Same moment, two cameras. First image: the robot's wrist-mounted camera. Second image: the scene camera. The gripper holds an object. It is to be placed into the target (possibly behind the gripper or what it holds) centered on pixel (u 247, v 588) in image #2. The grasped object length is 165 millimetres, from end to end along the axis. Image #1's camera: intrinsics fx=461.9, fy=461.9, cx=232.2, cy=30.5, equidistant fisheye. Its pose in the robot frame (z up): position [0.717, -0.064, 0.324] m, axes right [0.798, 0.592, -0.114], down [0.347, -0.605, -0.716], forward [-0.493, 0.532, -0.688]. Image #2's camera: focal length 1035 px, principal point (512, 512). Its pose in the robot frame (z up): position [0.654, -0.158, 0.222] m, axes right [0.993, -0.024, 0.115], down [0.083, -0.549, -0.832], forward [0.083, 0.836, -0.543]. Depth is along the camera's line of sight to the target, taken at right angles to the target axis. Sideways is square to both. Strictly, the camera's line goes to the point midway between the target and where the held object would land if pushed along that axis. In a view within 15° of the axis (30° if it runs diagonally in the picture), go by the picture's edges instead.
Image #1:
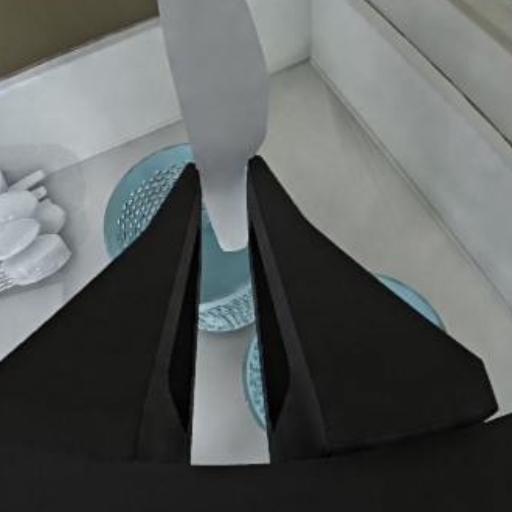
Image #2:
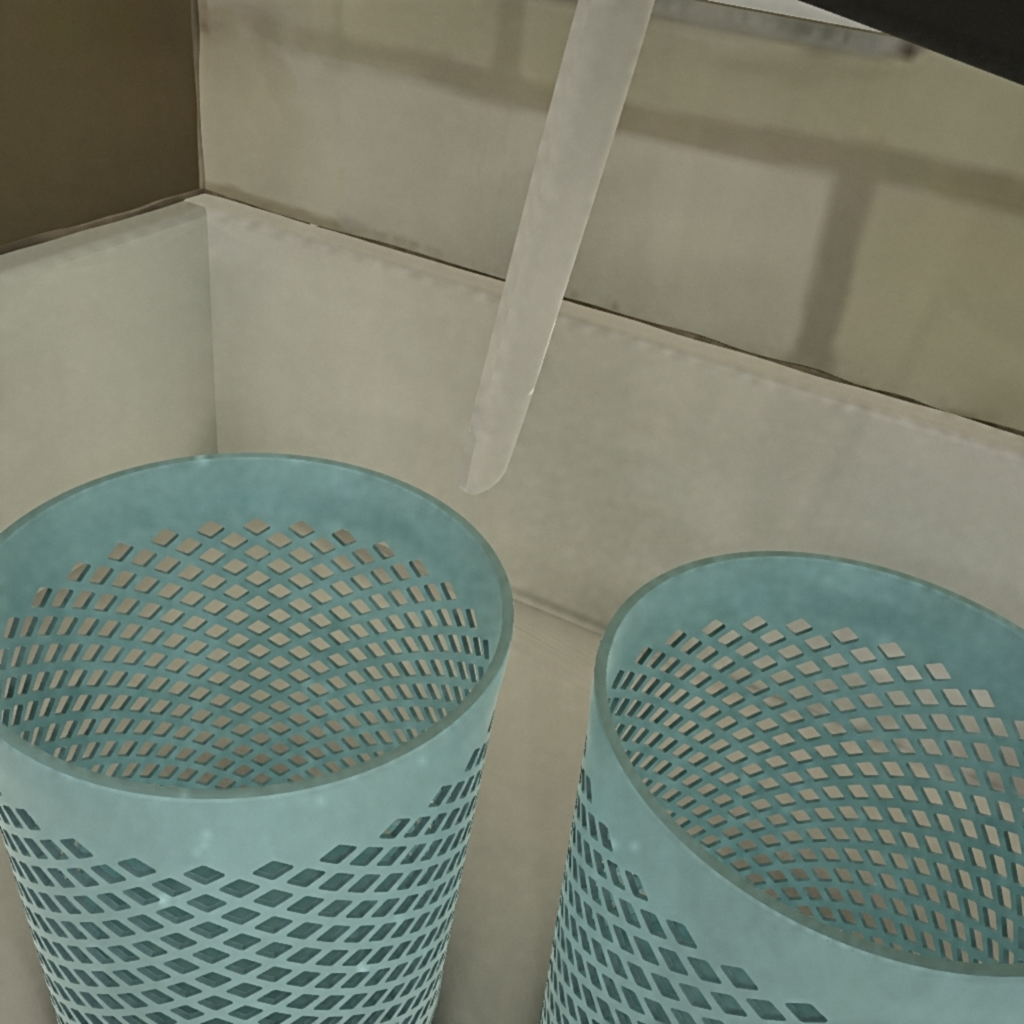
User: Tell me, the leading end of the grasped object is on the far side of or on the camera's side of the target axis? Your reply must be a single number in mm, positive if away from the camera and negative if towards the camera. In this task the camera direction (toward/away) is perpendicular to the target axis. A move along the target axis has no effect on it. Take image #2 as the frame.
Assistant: -9.2
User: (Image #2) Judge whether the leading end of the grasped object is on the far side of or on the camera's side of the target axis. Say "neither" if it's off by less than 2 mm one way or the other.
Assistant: Camera's side
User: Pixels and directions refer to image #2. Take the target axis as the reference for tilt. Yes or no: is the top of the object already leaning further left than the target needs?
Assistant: no
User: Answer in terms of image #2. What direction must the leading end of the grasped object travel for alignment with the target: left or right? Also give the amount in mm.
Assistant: 36.1 mm left
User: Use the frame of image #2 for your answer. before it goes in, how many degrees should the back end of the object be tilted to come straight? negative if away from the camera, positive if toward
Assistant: -3°
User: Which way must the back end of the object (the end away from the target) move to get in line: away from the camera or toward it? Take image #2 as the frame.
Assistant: Away from the camera
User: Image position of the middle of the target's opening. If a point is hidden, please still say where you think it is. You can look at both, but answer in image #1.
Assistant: (189, 217)
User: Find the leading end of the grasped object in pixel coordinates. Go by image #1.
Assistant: (234, 248)
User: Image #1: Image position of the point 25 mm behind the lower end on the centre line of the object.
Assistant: (233, 234)
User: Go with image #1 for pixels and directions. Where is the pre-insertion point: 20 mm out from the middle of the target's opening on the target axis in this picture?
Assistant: (181, 200)
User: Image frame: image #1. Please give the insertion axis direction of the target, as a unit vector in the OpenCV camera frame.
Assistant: [0.11, 0.72, 0.69]
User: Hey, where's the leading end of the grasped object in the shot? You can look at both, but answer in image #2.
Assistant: (478, 488)
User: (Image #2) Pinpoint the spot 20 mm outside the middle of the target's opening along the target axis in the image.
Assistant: (244, 489)
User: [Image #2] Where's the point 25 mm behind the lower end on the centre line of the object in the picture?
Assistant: (520, 345)
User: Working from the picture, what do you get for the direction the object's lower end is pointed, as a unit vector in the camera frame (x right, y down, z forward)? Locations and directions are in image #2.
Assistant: [-0.25, 0.79, 0.56]
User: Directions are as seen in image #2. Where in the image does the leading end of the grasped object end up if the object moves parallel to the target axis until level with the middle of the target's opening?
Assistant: (462, 628)
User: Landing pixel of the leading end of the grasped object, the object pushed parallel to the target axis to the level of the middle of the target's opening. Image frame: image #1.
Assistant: (241, 267)
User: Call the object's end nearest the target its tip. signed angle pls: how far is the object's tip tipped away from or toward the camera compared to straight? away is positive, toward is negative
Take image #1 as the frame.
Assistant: +8°
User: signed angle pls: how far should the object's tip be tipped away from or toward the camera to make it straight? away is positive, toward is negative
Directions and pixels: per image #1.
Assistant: -8°
